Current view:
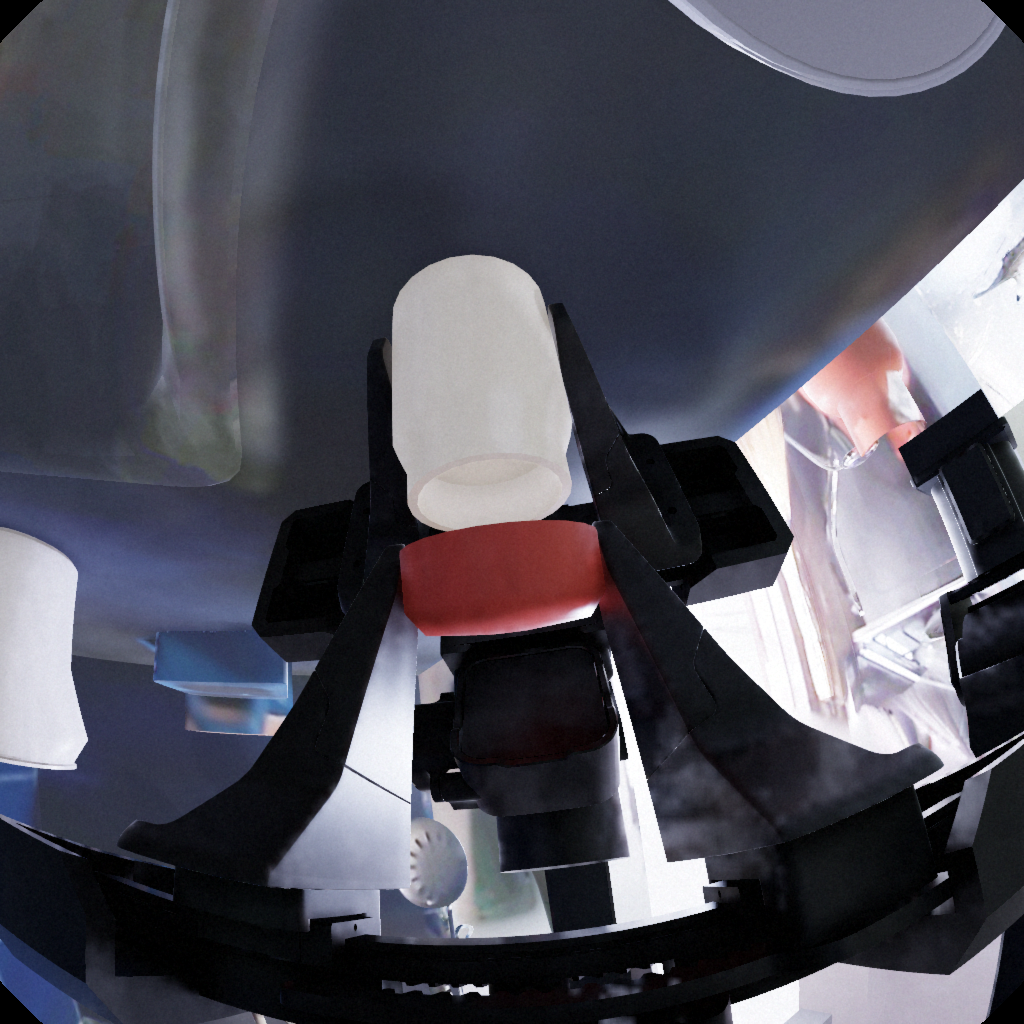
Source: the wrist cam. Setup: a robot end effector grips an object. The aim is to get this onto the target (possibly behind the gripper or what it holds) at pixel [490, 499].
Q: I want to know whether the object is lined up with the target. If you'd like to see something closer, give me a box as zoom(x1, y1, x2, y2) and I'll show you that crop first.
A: zoom(350, 300, 640, 590)
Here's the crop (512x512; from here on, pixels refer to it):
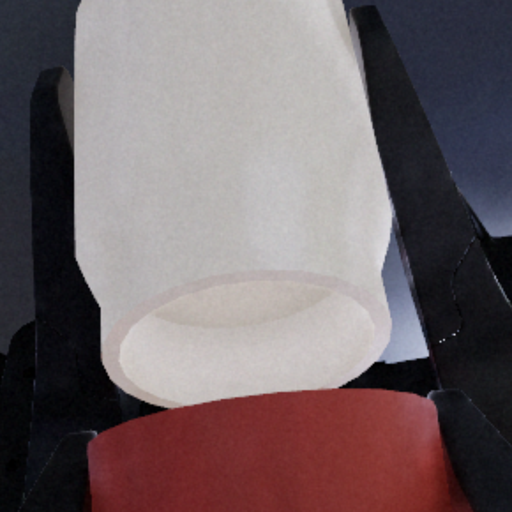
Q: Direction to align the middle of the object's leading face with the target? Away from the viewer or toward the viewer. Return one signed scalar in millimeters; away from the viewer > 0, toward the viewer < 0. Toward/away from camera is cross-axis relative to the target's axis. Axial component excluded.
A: -7
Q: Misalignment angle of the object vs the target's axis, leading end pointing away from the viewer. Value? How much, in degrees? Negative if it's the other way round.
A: -11
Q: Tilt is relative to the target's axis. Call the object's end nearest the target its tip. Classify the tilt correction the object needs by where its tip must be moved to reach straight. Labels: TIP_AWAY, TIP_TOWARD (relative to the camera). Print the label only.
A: TIP_AWAY
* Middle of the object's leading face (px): (262, 436)
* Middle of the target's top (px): (247, 352)
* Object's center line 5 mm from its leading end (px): (267, 477)
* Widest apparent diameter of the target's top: 290 px
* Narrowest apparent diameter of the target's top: 138 px
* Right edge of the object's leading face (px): (434, 415)
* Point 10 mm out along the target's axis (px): (257, 431)
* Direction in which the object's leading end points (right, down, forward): [-0.12, -0.96, 0.26]
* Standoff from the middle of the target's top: 8 mm
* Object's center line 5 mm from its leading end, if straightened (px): (267, 475)
